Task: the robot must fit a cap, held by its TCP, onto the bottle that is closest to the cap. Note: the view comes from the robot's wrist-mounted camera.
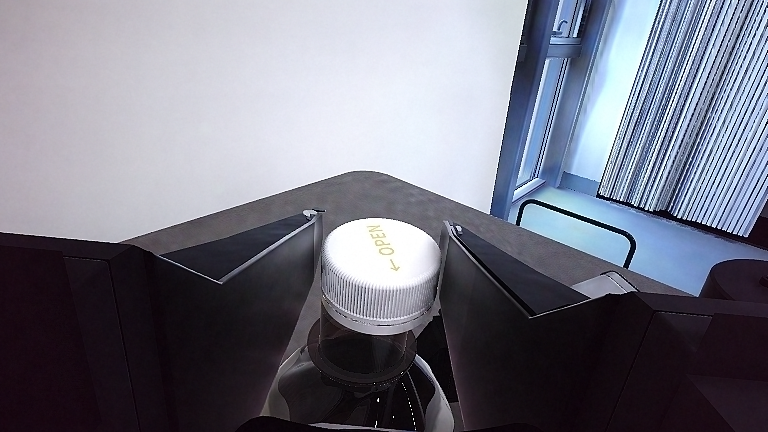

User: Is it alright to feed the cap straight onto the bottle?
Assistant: Not yet. Tilt the cap's top 3° further from the camera, pivoting on its bottom. Move the cap 2.7 mm to the left. Then guide it straight on.
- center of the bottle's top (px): (366, 302)
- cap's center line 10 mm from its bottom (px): (380, 263)
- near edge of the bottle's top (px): (362, 335)
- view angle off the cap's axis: 49°
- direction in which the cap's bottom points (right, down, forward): [-0.08, 0.86, 0.50]
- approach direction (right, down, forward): [-0.10, 0.89, 0.45]
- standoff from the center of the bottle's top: 3.6 mm
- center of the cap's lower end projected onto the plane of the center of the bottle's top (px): (376, 304)
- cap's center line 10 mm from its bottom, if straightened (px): (381, 262)
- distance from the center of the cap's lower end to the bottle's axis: 2.7 mm
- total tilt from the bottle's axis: 3°
